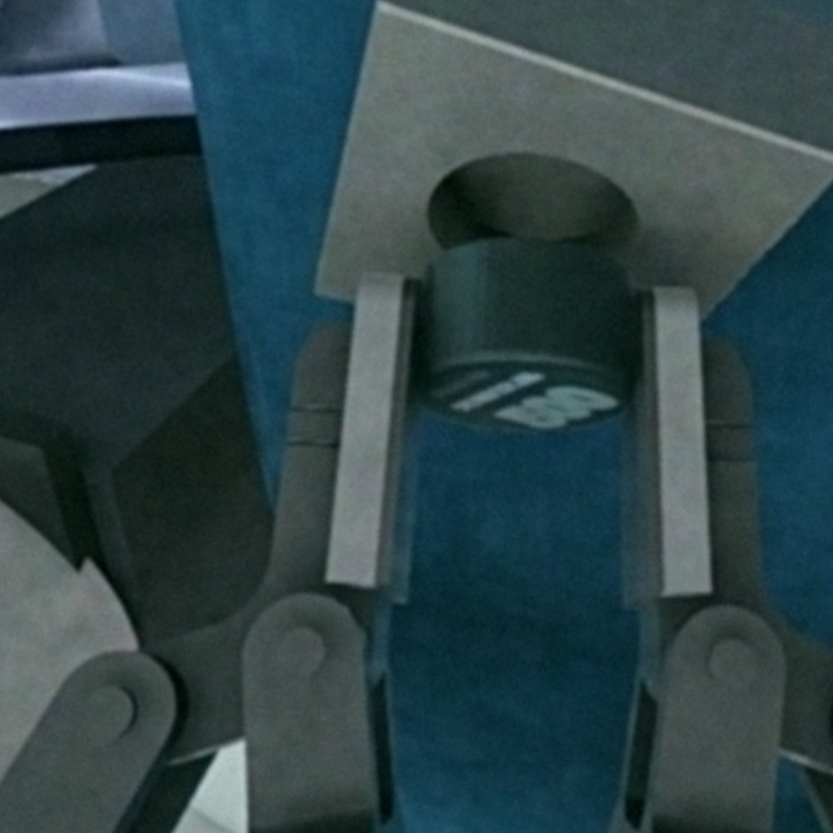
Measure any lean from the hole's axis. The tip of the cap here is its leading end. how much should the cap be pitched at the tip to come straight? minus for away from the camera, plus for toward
-9°

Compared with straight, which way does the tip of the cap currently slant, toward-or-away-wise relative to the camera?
Toward the camera

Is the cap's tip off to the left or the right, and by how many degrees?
The left, 4°
